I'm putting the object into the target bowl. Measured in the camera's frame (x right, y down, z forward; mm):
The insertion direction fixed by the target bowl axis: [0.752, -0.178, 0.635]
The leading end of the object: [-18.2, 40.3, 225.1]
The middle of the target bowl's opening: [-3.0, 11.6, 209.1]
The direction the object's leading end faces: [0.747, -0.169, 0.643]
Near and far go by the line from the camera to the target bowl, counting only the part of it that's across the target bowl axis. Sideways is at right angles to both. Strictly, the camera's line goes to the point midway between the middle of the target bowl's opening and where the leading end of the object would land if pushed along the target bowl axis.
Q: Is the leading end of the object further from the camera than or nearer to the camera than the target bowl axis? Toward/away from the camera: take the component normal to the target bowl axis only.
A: Further
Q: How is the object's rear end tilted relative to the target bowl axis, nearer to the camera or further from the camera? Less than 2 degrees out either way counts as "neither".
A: neither
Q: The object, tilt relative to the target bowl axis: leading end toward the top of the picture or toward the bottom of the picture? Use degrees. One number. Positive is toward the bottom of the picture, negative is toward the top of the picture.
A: 0
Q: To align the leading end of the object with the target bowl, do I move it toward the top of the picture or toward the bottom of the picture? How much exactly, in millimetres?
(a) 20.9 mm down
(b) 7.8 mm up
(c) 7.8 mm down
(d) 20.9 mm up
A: d
